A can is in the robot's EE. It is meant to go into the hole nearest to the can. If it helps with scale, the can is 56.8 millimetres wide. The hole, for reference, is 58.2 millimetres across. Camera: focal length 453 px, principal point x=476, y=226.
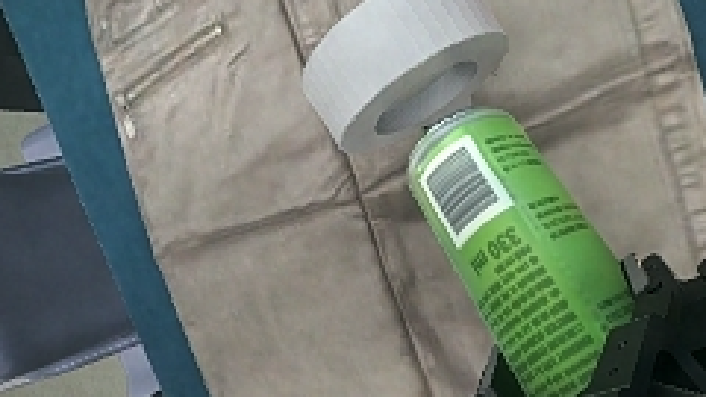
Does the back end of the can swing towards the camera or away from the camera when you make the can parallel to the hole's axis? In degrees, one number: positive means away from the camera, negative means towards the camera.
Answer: 23
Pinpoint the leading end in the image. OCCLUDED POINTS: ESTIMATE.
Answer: x=455, y=143
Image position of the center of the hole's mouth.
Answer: x=426, y=99
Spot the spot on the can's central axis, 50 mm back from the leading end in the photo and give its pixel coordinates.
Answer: x=510, y=229
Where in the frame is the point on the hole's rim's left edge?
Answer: x=376, y=133
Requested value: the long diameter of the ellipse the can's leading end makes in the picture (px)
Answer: 103 px
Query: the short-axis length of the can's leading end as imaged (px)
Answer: 56 px
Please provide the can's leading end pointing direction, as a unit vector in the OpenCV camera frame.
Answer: [-0.48, -0.79, 0.38]
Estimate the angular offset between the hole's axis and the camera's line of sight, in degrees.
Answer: 75°
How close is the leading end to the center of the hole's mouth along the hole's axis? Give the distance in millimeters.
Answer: 26.3 mm
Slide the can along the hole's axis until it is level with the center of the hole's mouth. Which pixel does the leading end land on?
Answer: x=424, y=96
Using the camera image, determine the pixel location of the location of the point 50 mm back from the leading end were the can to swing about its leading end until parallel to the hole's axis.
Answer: x=514, y=234
